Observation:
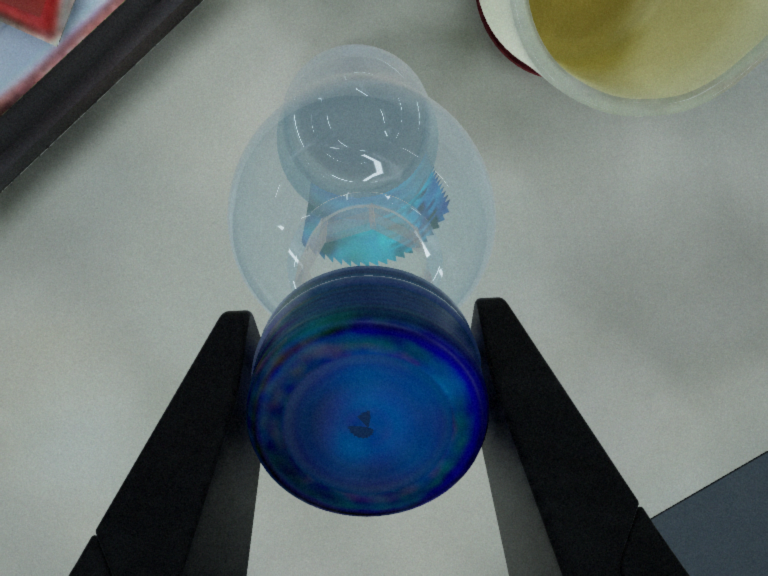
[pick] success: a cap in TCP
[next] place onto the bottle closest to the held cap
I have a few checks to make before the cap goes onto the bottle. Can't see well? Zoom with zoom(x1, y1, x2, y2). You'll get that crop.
zoom(150, 60, 610, 520)
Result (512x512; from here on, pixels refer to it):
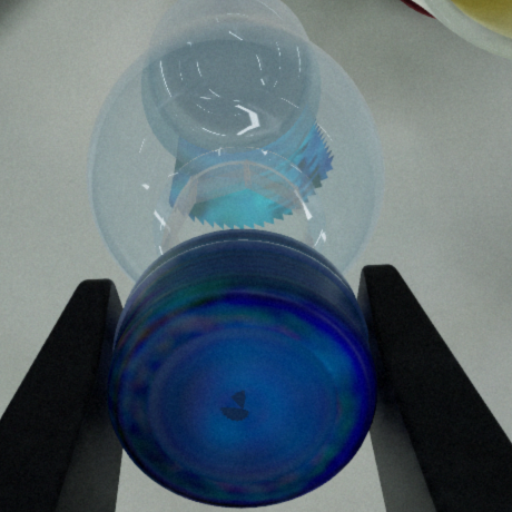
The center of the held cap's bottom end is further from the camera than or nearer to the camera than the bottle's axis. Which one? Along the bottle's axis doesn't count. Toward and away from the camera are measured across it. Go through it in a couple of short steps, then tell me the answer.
Leading end at (242, 338), bottle at (240, 255)
Gap along the axis ≈ 31.3 mm
Pushed straight on, it lands at (237, 245)
Its miss has a component of 10.0 px nearer to the camera
Scale that way ≈ 5.27 px/mm
Offset = 10.0 / 5.27 = 1.9 mm
Answer: Nearer
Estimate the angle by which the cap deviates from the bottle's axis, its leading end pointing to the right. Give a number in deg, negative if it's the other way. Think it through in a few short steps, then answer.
Leading end at (242, 338)
10 mm back along its center line: (242, 381)
If it were straight, that would be at (244, 380)
The difference has a component of 1.5 px to the left
At about 8.23 px/mm, that's 1.5 / 8.23 = 0.2 mm
Its tail end leans asin(0.2 / 10) = 1° that way, so its leading end points to the right
Answer: 1
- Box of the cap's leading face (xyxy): [121, 227, 362, 435]
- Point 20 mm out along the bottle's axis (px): (243, 310)
